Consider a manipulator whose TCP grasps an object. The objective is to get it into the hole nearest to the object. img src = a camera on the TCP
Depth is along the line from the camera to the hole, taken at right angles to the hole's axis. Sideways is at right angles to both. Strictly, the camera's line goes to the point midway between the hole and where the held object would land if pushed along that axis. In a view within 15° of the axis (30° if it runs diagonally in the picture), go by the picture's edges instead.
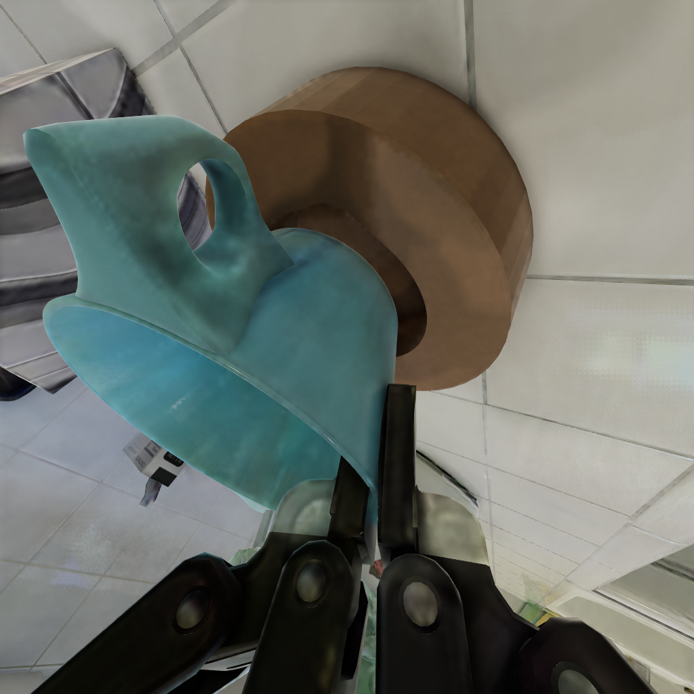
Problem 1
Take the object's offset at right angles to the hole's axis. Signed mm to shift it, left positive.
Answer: -4 mm
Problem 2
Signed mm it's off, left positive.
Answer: 4 mm
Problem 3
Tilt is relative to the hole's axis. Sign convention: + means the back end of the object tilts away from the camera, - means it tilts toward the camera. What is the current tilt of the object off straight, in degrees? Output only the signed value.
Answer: -11.0
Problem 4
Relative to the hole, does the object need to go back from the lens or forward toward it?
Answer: Back from the lens, 5 mm.
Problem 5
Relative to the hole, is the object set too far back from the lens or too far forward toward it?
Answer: Too far forward toward the lens, 5 mm.
